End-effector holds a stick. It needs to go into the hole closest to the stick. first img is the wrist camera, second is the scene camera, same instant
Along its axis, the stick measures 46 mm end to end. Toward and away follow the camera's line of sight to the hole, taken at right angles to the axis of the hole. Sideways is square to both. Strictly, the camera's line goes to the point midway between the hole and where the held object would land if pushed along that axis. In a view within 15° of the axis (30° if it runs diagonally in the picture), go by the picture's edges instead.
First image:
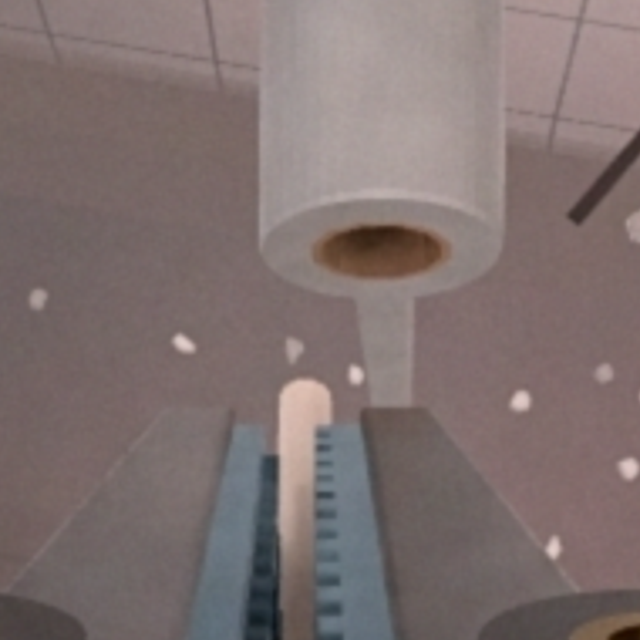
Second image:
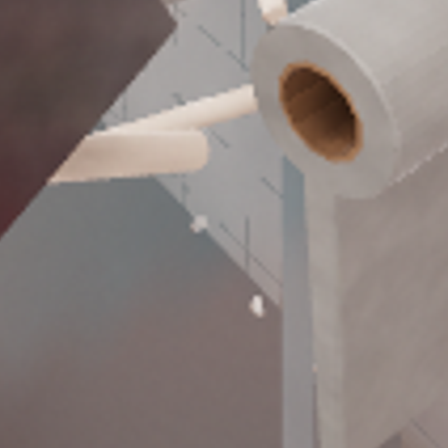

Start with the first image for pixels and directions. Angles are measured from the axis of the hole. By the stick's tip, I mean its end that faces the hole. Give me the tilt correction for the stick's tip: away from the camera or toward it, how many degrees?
Toward the camera, 28°
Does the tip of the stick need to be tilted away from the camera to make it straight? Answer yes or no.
no
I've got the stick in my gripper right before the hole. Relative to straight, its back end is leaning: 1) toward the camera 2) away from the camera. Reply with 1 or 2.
1
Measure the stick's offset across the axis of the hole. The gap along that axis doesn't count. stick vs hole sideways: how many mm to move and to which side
6.1 mm, right
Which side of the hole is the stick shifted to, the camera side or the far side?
The far side, 1.9 mm.
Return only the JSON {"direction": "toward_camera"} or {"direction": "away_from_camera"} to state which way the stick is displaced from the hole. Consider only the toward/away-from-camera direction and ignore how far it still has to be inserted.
{"direction": "away_from_camera"}
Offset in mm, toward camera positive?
-1.9 mm
